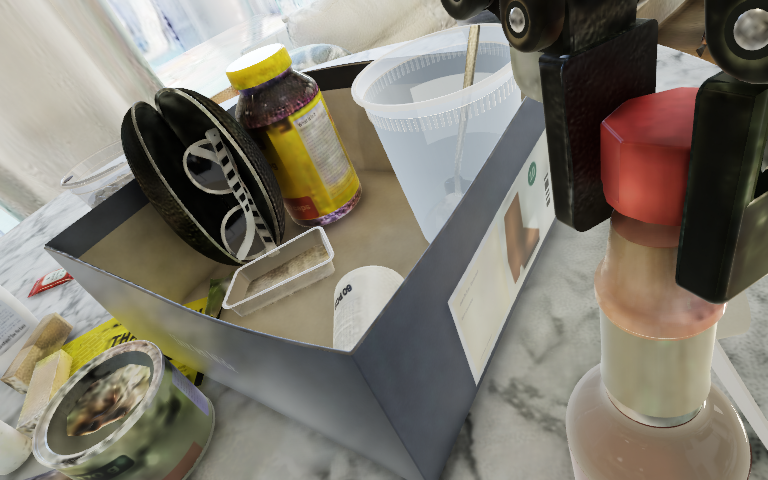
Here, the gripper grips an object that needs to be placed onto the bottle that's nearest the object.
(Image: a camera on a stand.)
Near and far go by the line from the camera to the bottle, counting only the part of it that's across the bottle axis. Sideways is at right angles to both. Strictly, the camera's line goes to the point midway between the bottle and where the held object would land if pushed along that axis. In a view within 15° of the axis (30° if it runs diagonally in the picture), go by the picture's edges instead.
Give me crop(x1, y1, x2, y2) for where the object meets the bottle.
crop(528, 100, 768, 340)
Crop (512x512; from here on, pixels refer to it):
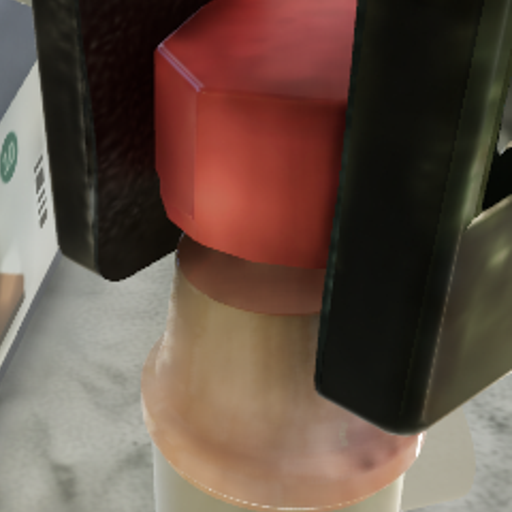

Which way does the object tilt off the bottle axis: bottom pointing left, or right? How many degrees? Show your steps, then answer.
Bottom at (315, 187)
10 mm back along its center line: (326, 83)
If it were straight, that would be at (322, 88)
The difference has a component of 3.1 px right
At about 14.56 px/mm, that's 3.1 / 14.56 = 0.2 mm
Its back end leans asin(0.2 / 10) = 1° that way, so its bottom points left
So: left, 1°

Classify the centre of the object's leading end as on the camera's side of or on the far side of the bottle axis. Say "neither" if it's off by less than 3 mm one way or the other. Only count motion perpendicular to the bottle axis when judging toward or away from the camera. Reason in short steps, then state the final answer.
Bottom at (315, 187), bottle at (283, 249)
Gap along the axis ≈ 7.7 mm
Pushed straight on, it lands at (310, 254)
Its miss has a component of 4.3 px towards the camera
Scale that way ≈ 6.97 px/mm
Offset = 4.3 / 6.97 = 0.6 mm
So: neither

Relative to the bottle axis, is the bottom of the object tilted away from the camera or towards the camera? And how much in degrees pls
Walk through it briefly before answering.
If it were straight, the object would be seen about 53° from end-on
It's seen about 58° from end-on
Its back end leans 58 - 53 = 5° away from the camera, so its bottom points towards the camera
So: towards, 5°
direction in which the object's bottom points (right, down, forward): [0.27, 0.79, 0.55]
